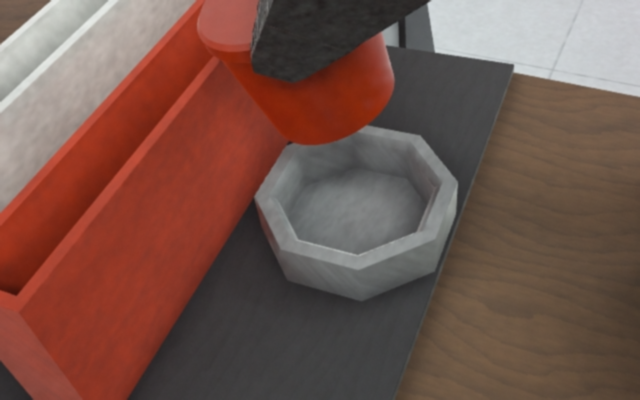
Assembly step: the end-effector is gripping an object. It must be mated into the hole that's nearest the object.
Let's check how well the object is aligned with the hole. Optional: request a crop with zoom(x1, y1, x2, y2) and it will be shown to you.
zoom(270, 20, 570, 320)
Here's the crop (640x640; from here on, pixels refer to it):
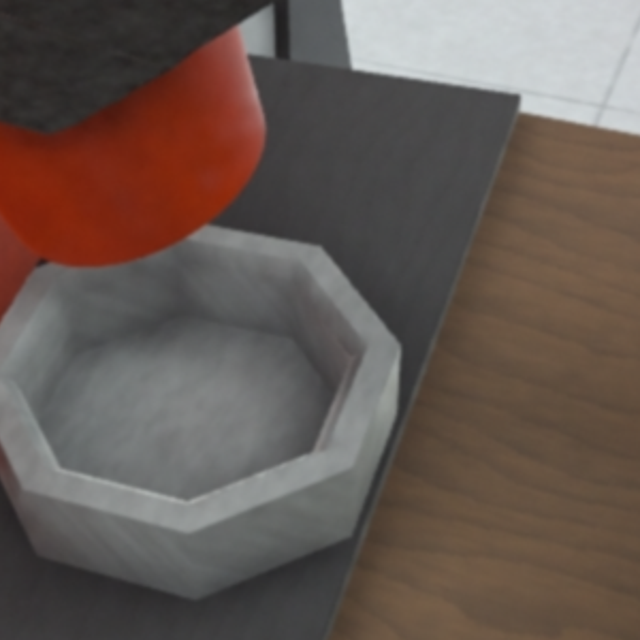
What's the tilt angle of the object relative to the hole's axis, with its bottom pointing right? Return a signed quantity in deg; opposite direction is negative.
17
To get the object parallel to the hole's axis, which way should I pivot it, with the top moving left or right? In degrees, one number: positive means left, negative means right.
-17
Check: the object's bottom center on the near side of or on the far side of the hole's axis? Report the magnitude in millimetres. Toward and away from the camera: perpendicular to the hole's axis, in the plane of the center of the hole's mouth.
1 mm to the near side
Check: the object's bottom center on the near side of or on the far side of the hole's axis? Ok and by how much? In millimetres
1 mm to the near side
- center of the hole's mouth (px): (180, 360)
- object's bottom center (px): (136, 168)
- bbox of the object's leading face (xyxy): [11, 75, 266, 269]
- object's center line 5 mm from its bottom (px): (119, 136)
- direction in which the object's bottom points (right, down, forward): [0.38, 0.62, 0.68]
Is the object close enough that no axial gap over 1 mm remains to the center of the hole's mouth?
no
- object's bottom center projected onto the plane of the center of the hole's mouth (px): (158, 365)
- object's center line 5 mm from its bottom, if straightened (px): (132, 133)
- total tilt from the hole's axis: 17°
